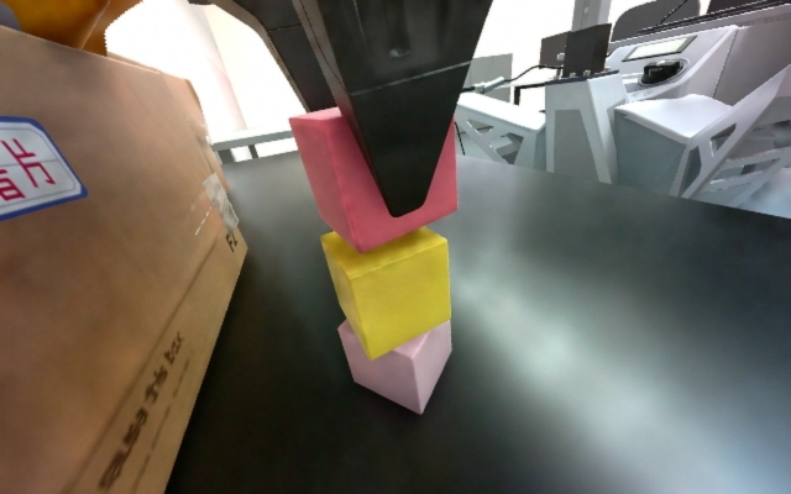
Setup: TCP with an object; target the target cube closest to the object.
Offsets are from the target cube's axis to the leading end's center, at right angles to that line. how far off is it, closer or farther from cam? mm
farther, 3 mm

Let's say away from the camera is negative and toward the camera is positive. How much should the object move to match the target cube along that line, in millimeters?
+3 mm

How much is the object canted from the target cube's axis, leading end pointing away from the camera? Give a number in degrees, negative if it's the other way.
3

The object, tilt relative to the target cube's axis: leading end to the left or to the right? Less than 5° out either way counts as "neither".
neither

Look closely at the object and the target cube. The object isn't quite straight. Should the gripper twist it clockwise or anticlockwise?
clockwise

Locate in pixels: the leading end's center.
[385, 215]

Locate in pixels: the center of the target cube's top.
[378, 236]

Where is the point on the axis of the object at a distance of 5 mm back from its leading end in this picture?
[382, 202]

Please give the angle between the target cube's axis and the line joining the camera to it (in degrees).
64

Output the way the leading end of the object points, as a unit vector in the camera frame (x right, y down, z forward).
[0.15, 0.84, 0.53]

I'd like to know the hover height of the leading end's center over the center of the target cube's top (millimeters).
6

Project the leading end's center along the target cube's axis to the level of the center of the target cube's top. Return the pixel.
[387, 232]

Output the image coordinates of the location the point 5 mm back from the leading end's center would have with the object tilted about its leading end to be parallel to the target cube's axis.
[382, 202]
